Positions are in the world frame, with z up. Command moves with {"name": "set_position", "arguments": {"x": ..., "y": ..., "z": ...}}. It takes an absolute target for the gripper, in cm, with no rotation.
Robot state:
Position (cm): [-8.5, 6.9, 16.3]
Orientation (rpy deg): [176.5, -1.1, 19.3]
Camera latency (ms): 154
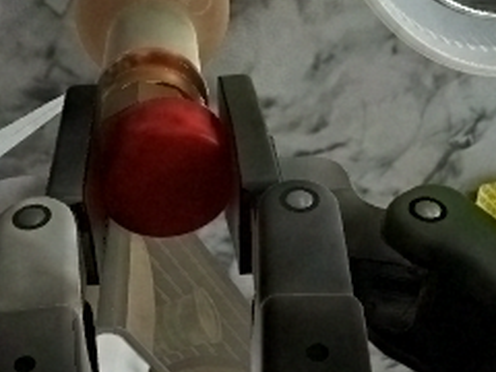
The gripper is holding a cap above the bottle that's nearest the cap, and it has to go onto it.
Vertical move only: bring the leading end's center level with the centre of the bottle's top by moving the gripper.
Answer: {"name": "set_position", "arguments": {"x": -8.5, "y": 6.9, "z": 16.2}}
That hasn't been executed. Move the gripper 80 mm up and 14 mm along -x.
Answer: {"name": "set_position", "arguments": {"x": -9.9, "y": 6.9, "z": 24.3}}
